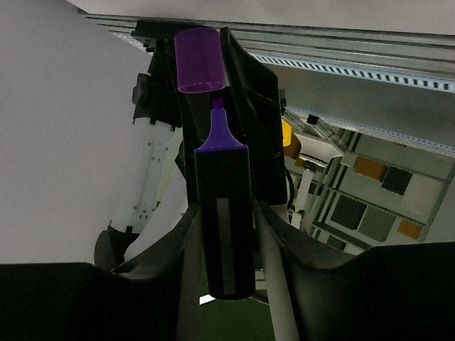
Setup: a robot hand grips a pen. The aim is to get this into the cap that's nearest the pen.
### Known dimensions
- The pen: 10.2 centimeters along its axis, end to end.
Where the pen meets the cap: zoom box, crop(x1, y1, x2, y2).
crop(150, 30, 280, 160)
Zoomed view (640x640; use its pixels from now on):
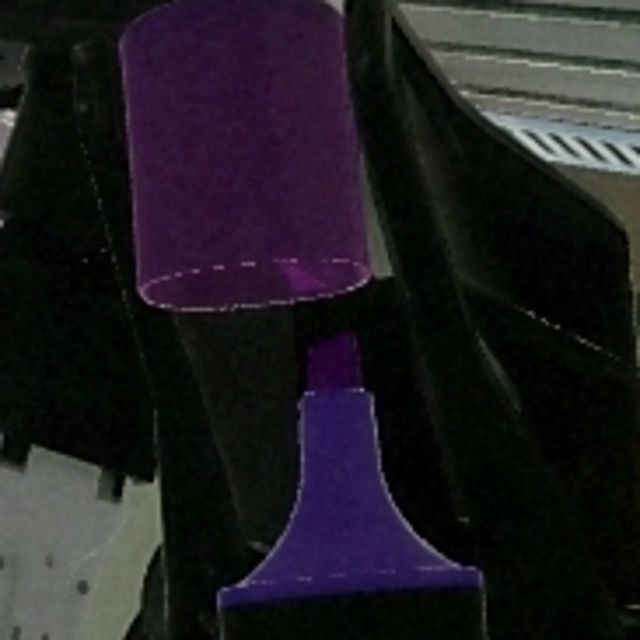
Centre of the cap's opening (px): [255, 285]
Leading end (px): [332, 333]
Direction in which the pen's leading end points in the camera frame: [-0.07, -1.00, 0.01]
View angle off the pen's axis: 75.3°
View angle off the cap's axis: 72.6°
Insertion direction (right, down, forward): [-0.09, -1.00, 0.02]
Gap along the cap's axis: 11.0 mm
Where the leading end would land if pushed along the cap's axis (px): [322, 228]
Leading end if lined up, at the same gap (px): [263, 379]
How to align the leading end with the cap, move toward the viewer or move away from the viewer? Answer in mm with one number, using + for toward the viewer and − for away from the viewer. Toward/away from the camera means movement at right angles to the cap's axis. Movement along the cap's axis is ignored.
-17.2
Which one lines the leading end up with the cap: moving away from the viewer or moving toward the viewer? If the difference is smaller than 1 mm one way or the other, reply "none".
Away
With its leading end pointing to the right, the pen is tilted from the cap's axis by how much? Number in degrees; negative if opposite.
0.7
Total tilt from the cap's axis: 1.0°
